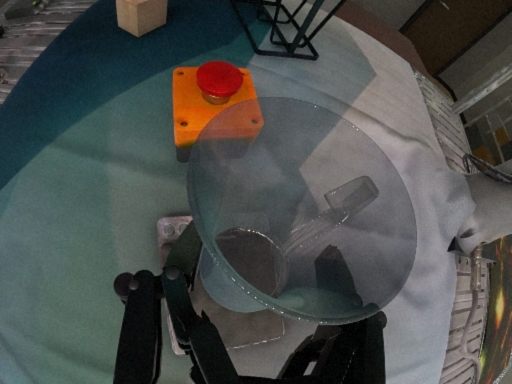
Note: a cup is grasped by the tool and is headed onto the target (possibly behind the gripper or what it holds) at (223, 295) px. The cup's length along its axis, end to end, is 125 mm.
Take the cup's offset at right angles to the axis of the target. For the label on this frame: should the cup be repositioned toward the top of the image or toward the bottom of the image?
Bottom

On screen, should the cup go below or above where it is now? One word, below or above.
below

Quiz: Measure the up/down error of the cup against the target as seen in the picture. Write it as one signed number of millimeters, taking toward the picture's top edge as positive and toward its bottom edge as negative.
+24 mm

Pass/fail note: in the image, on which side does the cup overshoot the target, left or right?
Right

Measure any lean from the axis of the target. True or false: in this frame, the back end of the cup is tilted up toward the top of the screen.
True

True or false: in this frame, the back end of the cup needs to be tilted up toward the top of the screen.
False

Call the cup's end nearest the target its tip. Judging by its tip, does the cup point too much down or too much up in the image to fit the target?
down
